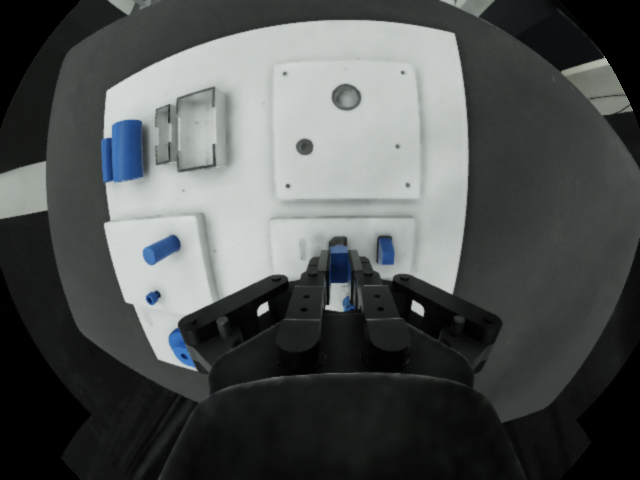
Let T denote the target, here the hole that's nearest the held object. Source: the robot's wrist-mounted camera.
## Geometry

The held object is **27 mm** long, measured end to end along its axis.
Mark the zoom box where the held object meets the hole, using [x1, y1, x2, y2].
[270, 220, 370, 320]
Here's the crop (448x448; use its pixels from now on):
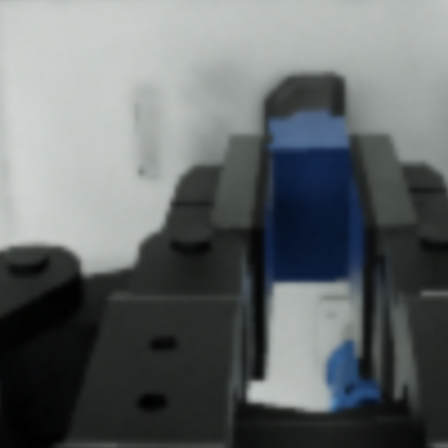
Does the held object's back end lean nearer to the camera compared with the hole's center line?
yes
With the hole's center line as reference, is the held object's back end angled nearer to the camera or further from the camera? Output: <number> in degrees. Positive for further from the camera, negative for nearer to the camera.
-3
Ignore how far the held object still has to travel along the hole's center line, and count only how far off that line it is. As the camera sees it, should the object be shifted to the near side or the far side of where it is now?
the near side
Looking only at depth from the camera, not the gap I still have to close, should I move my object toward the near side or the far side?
Toward the near side.
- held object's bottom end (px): [306, 160]
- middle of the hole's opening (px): [304, 136]
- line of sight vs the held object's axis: 17°
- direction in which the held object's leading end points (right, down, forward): [0.06, -0.23, 0.97]
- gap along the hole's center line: 5 mm
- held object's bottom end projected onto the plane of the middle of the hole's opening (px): [307, 150]
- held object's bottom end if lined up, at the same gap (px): [304, 147]
